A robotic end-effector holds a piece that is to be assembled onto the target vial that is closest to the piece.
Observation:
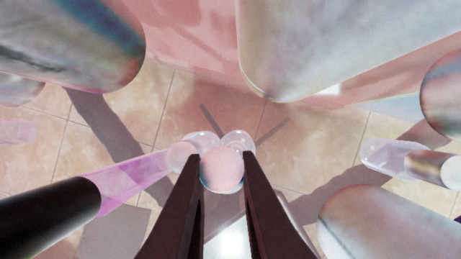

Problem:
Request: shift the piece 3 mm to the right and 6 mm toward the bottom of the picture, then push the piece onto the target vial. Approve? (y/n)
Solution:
No. That move goes the wrong way. Swing the piece's rear end 2° to the right and 20° toward the bottom of the picture, pivoting on its leading end. Shift the piece 3 mm to the right and 6 mm toward the top of the picture. Then push it straight on.

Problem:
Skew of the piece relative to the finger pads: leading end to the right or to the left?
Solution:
Right

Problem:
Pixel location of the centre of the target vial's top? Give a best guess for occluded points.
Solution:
[235, 155]

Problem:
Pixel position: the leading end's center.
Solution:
[227, 174]

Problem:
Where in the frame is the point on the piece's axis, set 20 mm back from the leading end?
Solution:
[221, 168]

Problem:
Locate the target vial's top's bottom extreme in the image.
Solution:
[235, 166]

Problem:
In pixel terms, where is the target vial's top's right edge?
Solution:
[247, 155]

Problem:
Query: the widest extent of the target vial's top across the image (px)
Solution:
24 px

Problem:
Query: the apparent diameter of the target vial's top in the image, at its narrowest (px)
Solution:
23 px

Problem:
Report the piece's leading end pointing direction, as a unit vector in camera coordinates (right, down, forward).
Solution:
[0.09, 0.31, 0.95]

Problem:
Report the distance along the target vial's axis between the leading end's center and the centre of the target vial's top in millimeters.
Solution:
Unclear from nearly end-on: probably 13 to 25 mm. A look from the side would settle it.

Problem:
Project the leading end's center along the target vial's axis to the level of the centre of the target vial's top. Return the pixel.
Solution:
[230, 166]

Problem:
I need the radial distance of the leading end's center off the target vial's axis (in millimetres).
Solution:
7 mm
